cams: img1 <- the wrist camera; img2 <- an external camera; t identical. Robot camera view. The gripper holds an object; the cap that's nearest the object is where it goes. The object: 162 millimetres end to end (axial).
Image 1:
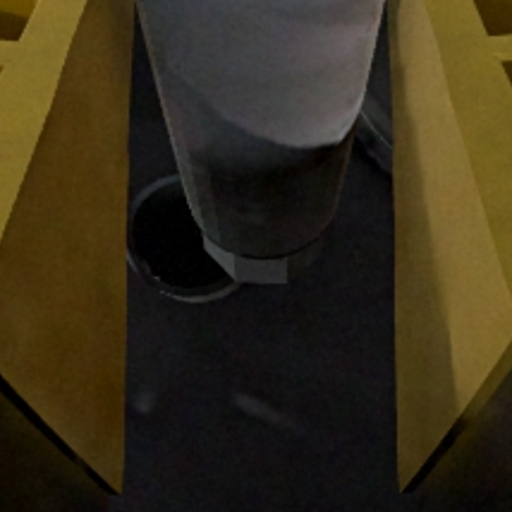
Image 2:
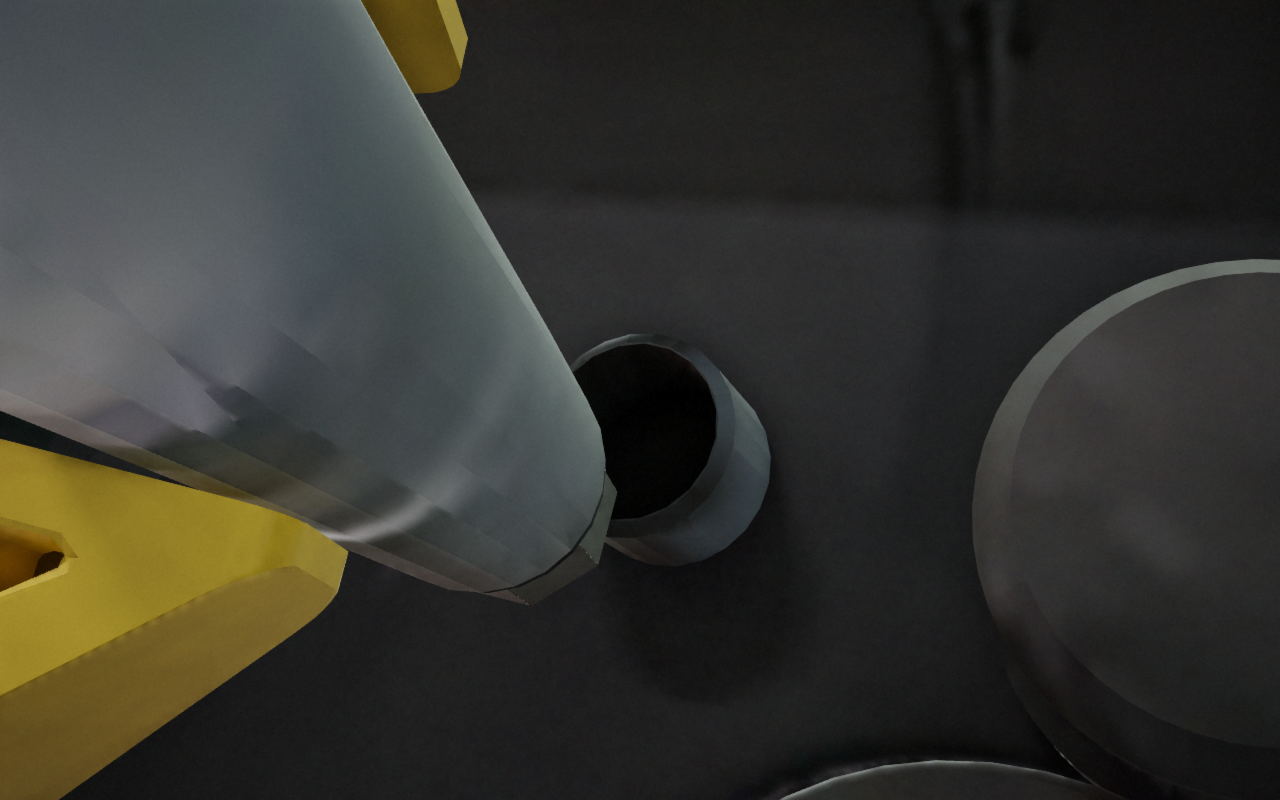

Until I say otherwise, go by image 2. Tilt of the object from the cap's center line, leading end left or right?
left

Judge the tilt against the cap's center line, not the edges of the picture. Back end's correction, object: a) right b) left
b

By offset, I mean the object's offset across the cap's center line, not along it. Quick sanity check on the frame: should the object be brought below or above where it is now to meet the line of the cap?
Above

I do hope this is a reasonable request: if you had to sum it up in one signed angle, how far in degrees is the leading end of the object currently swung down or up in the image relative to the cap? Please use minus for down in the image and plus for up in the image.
+3°

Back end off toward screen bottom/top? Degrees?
Toward screen bottom, 3°
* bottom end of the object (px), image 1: (264, 232)
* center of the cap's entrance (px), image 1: (188, 234)
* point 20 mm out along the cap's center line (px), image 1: (177, 219)
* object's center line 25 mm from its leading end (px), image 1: (263, 173)
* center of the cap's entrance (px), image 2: (628, 430)
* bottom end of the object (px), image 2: (519, 507)
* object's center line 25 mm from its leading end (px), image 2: (465, 451)
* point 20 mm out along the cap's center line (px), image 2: (564, 376)
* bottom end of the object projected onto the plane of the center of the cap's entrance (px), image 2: (588, 546)
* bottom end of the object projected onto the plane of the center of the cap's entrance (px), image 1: (265, 245)
